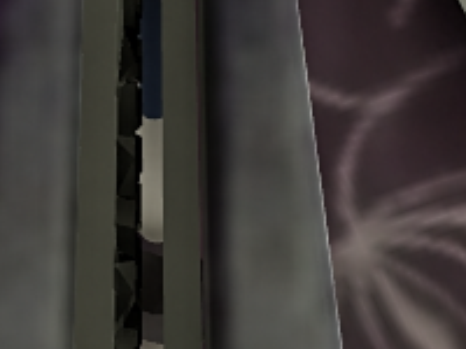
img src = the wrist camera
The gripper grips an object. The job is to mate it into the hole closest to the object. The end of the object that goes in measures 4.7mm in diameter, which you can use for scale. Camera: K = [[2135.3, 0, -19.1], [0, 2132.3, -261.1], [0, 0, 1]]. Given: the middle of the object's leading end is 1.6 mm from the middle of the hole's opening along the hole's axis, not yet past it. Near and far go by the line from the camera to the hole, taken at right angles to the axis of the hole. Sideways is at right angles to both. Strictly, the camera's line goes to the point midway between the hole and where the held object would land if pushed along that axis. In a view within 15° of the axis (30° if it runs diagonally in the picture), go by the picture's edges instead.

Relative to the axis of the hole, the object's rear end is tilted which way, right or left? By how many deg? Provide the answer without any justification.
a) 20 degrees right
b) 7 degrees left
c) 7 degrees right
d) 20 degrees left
d

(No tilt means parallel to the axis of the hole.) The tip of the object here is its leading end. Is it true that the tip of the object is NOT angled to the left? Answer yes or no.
yes

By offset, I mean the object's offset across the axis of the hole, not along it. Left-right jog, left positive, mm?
-1 mm

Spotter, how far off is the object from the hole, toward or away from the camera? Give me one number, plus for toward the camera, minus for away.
-3 mm

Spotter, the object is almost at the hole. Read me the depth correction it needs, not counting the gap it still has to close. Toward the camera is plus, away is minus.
+3 mm
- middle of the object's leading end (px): (157, 235)
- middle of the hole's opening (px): (150, 282)
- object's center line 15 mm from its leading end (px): (153, 108)
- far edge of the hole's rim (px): (164, 258)
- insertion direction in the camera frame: [-0.31, 0.76, 0.57]
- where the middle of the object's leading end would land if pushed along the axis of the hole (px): (150, 247)
